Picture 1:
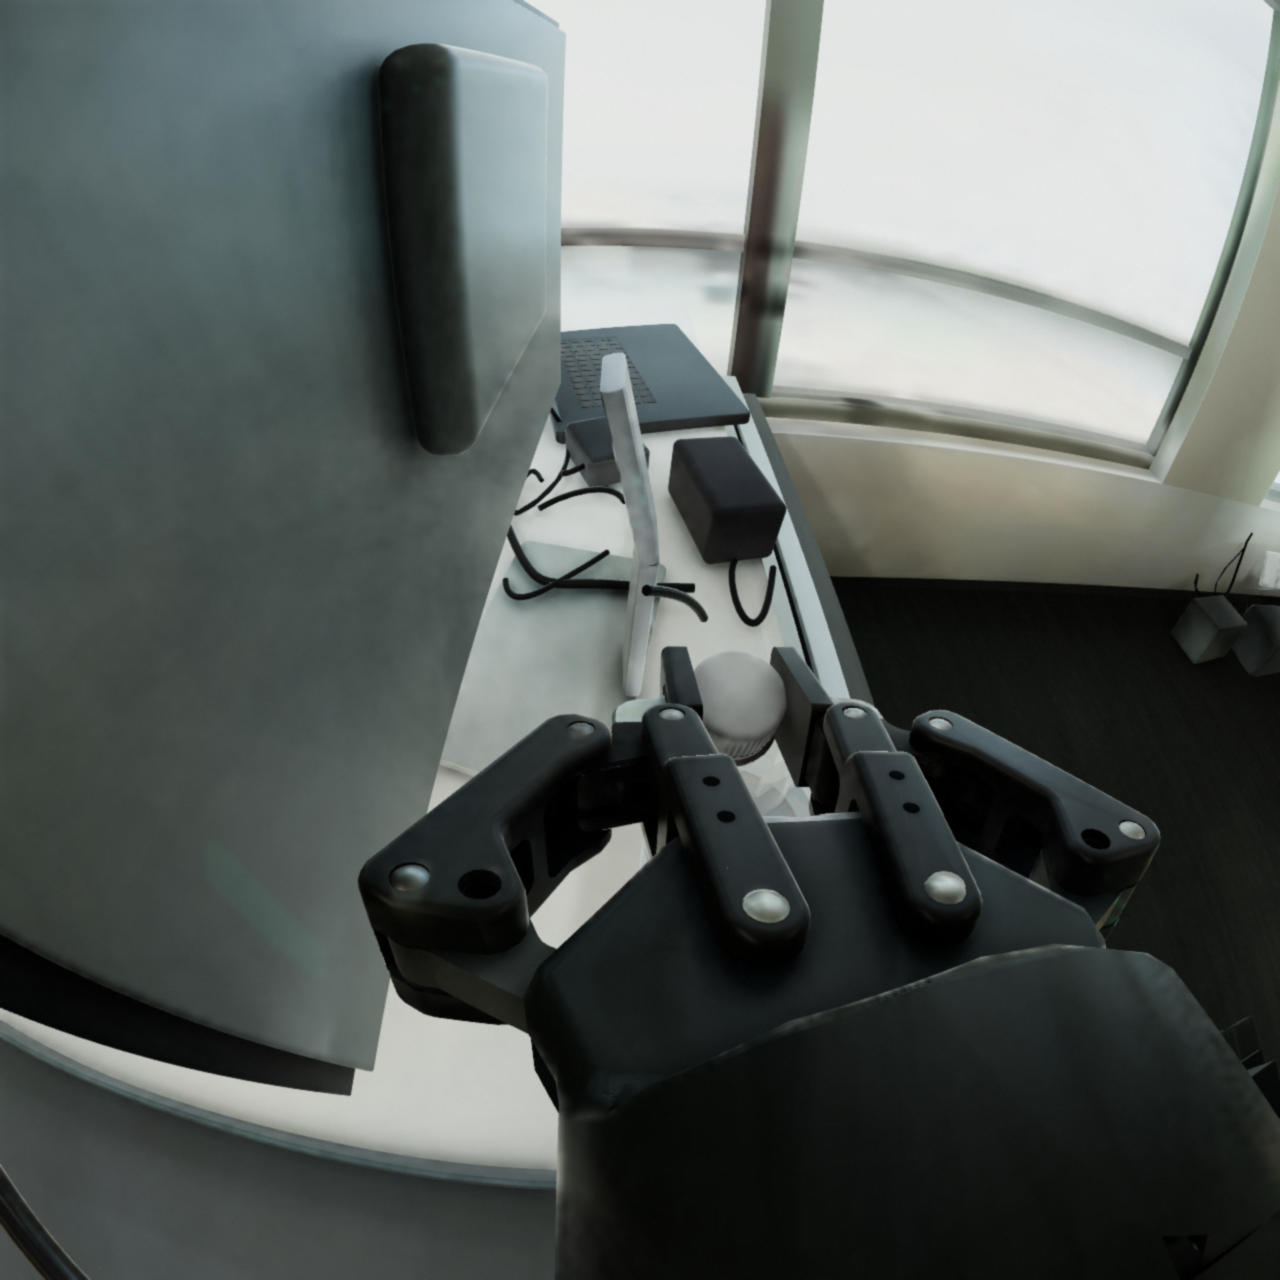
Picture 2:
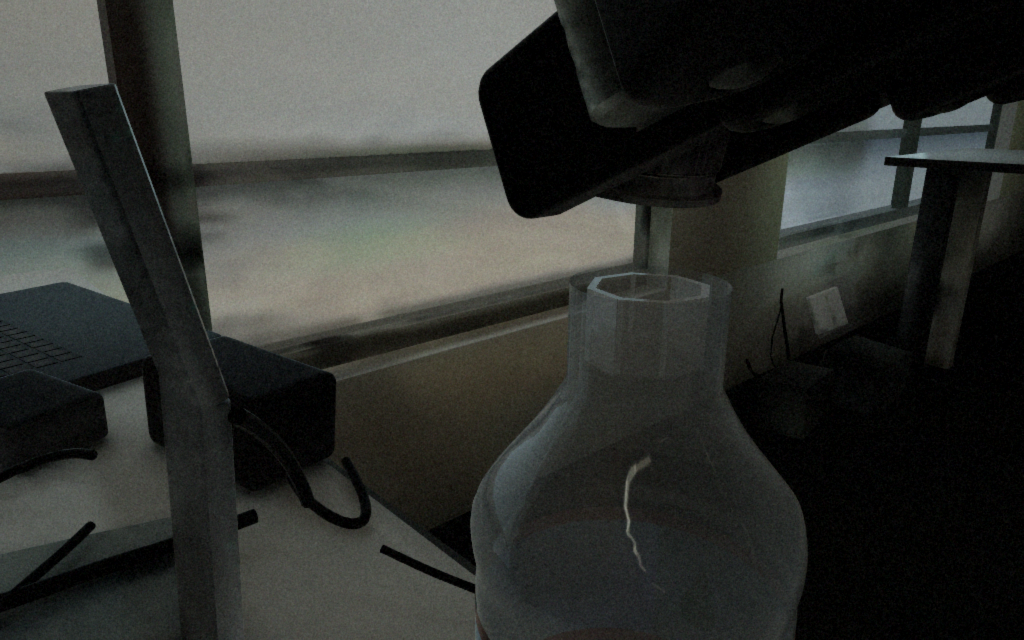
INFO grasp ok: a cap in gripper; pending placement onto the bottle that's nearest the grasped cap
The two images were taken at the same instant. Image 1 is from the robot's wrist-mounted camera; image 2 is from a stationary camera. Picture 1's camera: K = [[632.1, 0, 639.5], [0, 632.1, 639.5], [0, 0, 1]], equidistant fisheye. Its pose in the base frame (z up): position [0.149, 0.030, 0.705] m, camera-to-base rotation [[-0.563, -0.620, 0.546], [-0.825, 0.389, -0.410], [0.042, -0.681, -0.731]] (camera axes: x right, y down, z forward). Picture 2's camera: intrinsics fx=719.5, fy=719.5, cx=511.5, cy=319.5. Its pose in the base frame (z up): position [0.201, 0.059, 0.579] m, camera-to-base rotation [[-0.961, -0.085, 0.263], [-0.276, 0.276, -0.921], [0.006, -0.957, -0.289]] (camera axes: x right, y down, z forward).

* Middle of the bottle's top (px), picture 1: [754, 746]
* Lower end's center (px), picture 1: [727, 720]
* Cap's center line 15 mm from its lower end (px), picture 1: [737, 694]
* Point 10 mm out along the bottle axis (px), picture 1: [760, 727]
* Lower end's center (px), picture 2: [627, 183]
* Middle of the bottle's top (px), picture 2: [649, 286]
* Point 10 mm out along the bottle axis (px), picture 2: [652, 228]
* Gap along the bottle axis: 18 mm
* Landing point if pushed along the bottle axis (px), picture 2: [621, 302]
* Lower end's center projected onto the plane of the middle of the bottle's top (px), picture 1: [717, 757]
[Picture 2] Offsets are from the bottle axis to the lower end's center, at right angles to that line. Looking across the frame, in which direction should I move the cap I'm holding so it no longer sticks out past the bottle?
To the right.
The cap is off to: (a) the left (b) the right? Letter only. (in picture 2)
a
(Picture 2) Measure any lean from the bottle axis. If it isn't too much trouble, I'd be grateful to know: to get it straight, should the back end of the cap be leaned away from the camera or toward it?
Away
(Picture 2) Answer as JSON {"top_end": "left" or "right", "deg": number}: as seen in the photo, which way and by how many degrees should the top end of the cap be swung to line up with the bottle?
{"top_end": "left", "deg": 8}
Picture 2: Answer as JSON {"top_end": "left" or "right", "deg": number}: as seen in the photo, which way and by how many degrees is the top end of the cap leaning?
{"top_end": "right", "deg": 8}
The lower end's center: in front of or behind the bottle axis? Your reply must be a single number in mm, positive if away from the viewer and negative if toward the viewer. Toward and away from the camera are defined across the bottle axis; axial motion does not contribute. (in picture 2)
-11
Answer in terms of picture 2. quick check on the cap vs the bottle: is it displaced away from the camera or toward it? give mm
toward the camera, 11 mm
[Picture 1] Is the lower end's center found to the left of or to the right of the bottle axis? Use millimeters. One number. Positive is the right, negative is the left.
-9
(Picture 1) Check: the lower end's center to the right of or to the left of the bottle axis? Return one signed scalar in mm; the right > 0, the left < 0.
-9
